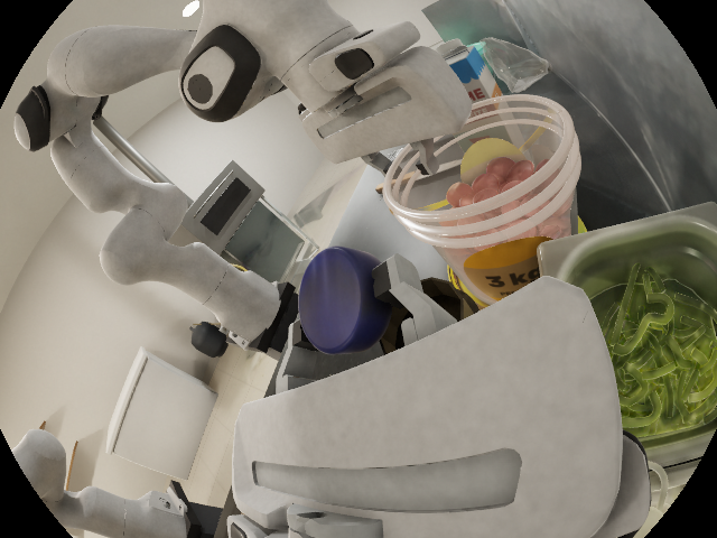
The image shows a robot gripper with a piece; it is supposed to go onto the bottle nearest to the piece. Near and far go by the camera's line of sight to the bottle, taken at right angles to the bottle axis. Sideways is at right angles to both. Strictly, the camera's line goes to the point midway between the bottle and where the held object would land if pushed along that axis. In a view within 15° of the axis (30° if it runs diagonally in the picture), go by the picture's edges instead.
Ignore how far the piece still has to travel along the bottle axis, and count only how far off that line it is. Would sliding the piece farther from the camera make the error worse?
Yes
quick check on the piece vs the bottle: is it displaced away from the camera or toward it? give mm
away from the camera, 30 mm
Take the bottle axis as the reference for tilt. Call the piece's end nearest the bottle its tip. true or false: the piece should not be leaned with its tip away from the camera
true
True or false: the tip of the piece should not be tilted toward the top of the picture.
True
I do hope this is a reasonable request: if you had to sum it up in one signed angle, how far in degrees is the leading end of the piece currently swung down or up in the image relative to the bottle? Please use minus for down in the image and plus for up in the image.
+24°
